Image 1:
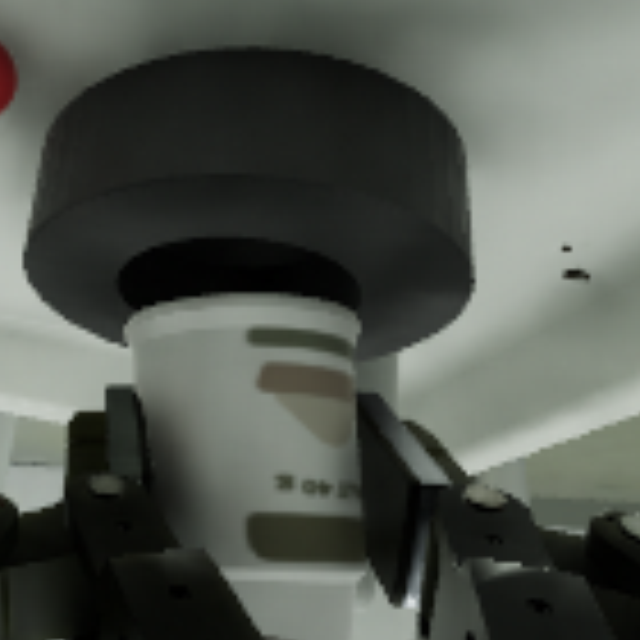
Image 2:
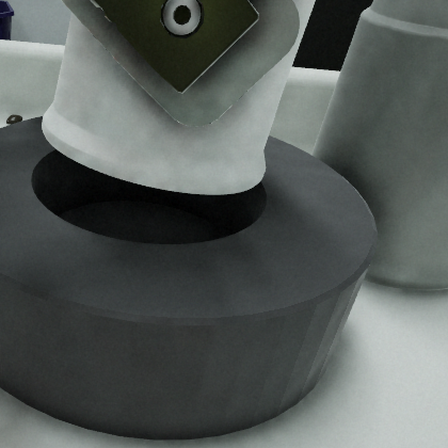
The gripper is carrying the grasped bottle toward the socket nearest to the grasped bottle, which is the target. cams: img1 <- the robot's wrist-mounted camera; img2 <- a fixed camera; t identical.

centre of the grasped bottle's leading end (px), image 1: (238, 324)
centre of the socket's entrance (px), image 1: (234, 294)
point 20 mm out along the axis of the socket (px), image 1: (228, 392)
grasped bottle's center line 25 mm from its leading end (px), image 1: (244, 457)
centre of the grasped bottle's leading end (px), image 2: (149, 148)
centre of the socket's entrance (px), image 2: (146, 179)
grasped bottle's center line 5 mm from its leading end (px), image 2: (156, 124)
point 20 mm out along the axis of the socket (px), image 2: (158, 81)
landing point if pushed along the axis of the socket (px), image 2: (146, 177)
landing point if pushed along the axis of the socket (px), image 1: (240, 295)
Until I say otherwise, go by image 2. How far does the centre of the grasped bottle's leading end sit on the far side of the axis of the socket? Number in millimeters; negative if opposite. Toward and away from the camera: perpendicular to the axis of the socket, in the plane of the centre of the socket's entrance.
1.1
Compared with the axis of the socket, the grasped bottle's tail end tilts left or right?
right
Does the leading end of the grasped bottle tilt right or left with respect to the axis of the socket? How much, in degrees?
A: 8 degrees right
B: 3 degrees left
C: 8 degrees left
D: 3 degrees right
C
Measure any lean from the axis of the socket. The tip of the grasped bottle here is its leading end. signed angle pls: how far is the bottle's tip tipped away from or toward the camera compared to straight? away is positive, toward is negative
-7°
